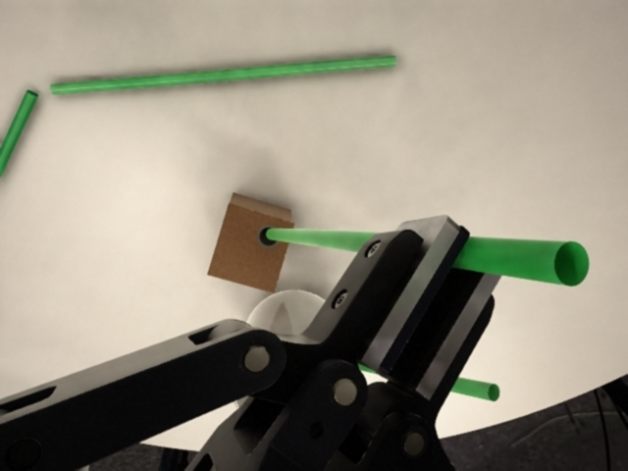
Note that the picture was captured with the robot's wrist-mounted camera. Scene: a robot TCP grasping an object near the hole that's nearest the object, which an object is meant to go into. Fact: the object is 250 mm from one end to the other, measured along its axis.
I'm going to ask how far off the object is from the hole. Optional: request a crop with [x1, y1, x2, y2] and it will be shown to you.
[230, 190, 330, 290]
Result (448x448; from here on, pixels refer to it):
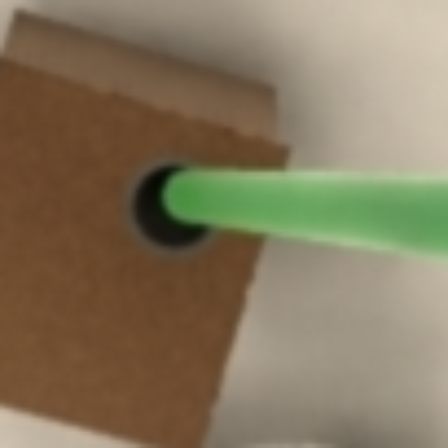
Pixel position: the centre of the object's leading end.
(188, 195)
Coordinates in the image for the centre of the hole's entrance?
(175, 207)
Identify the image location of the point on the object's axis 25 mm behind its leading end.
(226, 199)
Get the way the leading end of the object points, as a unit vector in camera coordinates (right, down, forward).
[-0.29, -0.02, 0.96]
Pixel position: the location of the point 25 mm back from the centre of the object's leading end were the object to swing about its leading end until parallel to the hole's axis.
(202, 198)
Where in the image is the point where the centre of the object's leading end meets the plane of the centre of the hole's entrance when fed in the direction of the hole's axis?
(178, 193)
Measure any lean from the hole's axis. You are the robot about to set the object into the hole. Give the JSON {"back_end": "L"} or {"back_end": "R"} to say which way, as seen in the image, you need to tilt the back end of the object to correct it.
{"back_end": "L"}
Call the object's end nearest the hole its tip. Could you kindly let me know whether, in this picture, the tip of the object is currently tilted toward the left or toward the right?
The tip is tilted toward the left.
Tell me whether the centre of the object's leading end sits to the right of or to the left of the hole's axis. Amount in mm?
0.5 mm right
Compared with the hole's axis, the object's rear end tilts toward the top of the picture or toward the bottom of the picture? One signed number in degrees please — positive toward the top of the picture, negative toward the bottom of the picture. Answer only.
-0.3
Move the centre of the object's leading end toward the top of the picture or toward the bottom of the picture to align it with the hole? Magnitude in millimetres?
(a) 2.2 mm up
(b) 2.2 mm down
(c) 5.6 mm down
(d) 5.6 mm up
b
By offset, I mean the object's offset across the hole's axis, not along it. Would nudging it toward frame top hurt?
Yes
